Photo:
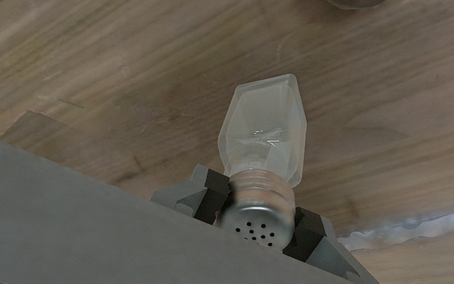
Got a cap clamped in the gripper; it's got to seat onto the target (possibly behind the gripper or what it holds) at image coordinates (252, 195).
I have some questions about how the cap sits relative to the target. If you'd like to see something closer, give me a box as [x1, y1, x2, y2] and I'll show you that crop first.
[190, 124, 350, 284]
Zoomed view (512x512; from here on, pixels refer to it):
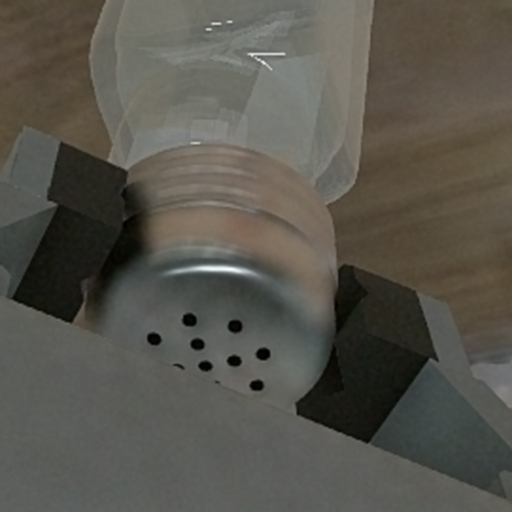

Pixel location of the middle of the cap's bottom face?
x=213, y=241

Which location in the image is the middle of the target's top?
x=199, y=228

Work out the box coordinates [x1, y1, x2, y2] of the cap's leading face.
[95, 143, 334, 328]

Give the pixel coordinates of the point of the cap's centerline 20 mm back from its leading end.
x=206, y=350

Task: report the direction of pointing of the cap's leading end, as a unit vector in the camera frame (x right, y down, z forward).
[0.11, -0.52, 0.85]

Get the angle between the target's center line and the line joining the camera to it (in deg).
40.4°

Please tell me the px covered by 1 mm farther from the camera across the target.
5.6

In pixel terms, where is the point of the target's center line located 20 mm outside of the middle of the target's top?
x=177, y=332

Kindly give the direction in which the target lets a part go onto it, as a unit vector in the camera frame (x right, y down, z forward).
[0.20, -0.51, 0.84]

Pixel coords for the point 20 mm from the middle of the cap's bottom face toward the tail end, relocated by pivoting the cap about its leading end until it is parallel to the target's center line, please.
x=192, y=348

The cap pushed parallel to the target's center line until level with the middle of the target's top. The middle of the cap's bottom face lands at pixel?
x=215, y=231

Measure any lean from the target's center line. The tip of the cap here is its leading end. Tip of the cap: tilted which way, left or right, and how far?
5.1° to the left

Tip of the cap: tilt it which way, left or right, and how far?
5.1° to the right
